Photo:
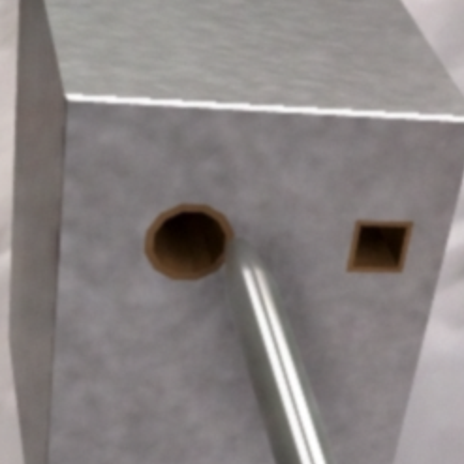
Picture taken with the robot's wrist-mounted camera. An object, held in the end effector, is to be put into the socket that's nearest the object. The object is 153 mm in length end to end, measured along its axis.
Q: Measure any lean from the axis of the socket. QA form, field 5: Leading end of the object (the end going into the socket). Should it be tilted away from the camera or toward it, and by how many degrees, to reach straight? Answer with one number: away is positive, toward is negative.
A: 10°
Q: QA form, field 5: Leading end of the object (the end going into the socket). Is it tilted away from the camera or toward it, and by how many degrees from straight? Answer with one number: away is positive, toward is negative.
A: -10°
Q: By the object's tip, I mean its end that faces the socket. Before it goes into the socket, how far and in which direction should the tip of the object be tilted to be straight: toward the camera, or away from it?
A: 10° away from the camera
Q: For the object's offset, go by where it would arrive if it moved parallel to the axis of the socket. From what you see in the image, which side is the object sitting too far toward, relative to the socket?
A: The right
